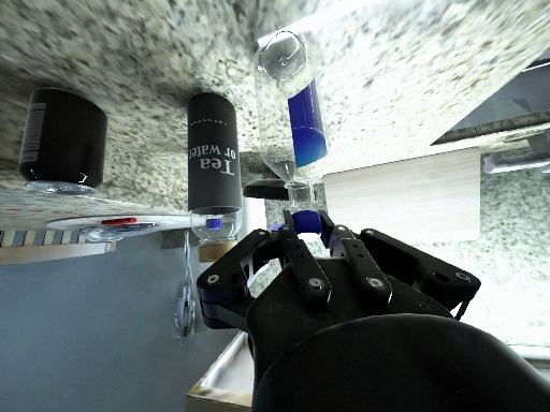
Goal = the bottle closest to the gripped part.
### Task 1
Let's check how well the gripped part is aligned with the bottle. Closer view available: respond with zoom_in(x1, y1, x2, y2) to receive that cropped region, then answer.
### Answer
zoom_in(250, 160, 360, 270)
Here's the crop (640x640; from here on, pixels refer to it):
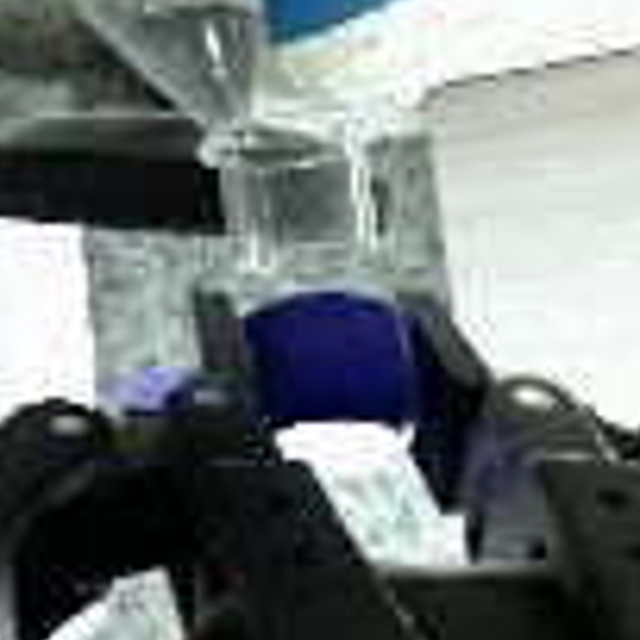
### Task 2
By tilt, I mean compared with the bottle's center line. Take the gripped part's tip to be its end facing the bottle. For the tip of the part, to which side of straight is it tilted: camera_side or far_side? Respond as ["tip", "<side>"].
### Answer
["tip", "far_side"]
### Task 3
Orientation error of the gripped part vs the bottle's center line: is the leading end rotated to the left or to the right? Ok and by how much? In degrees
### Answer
0°
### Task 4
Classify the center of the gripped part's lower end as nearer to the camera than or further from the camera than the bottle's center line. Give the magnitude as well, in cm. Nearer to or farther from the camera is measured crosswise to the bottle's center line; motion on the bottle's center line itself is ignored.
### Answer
Unclear from this view: somewhere between 0.60 cm nearer and 2.10 cm further. I'd look again from closer, or from another side.
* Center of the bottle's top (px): (304, 257)
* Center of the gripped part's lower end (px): (314, 339)
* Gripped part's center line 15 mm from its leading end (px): (325, 420)
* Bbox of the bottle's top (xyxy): [231, 241, 380, 271]
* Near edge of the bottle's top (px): (302, 244)
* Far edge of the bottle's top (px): (306, 268)
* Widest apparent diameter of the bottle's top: 150 px
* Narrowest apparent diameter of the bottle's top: 24 px
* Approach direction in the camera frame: [-0.10, -0.98, 0.17]
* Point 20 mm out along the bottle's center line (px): (319, 372)
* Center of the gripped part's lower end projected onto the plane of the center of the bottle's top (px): (303, 255)
